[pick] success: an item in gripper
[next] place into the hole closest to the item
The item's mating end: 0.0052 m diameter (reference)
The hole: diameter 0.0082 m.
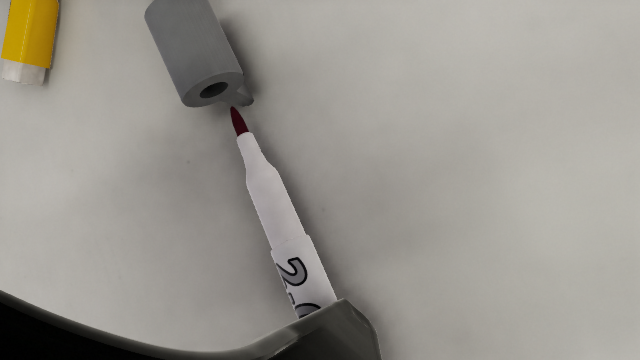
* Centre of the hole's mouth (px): [214, 90]
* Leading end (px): [231, 106]
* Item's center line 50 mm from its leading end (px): [305, 279]
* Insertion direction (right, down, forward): [-0.43, -0.88, 0.18]
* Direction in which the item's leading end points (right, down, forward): [-0.40, -0.88, 0.25]
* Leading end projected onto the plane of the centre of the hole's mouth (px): [222, 87]
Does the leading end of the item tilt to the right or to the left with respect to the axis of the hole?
Right
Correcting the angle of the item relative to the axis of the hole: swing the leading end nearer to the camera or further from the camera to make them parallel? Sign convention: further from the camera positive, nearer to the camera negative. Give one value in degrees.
-4
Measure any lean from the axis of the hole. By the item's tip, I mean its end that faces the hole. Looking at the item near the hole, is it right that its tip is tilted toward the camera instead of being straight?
No
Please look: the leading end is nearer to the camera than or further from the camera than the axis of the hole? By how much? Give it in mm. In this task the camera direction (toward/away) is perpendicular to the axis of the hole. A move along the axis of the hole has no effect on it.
Further, 0.6 mm
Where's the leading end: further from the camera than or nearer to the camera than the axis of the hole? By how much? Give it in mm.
Further, 0.6 mm
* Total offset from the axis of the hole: 2.5 mm
